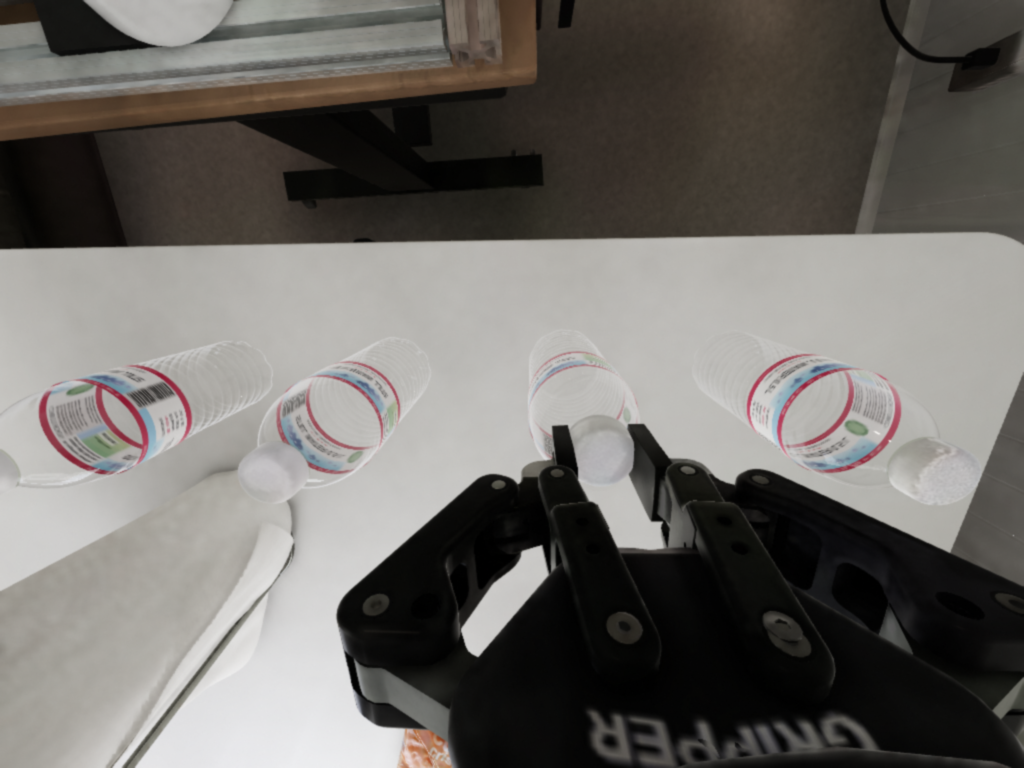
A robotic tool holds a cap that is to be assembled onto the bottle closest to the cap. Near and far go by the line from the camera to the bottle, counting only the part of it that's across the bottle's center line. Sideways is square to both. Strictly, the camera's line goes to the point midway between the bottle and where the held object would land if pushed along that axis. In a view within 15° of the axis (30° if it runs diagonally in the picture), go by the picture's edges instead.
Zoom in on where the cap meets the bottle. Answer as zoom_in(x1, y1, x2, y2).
zoom_in(510, 380, 690, 560)
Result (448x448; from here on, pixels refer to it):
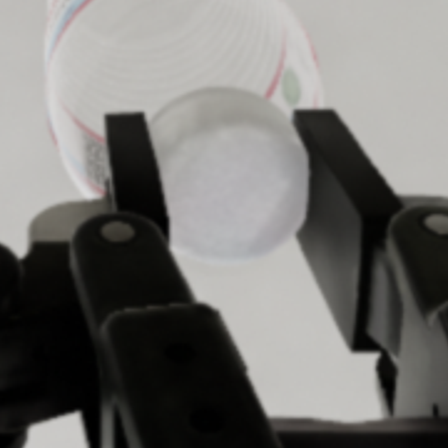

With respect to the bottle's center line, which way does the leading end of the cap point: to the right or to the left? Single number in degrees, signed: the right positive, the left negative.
0

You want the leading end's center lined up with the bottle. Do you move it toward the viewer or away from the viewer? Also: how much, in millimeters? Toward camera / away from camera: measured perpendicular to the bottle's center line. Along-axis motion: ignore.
13.0 mm away
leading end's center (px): [217, 161]
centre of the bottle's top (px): [225, 223]
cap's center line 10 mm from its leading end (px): [227, 188]
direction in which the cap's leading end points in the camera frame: [0.06, -0.28, 0.96]
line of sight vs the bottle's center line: 32 degrees
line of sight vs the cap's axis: 27 degrees
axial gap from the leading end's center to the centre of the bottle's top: 1.7 mm
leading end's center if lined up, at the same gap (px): [226, 228]
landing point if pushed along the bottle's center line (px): [215, 157]
